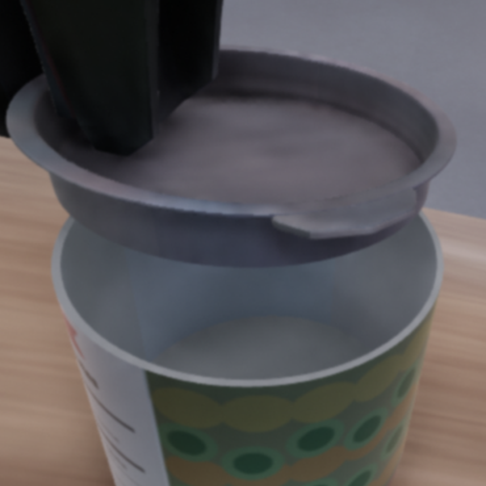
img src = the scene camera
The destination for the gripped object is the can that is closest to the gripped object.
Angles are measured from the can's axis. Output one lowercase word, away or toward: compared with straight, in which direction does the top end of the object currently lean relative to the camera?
away

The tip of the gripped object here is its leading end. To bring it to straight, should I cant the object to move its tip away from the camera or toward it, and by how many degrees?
Tip away from the camera, 6°

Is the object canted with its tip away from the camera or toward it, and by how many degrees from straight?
Tip toward the camera, 6°

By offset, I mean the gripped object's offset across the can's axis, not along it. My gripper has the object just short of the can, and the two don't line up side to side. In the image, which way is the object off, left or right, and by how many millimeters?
Left, 1 mm

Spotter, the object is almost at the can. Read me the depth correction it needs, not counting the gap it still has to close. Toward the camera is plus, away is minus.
+8 mm
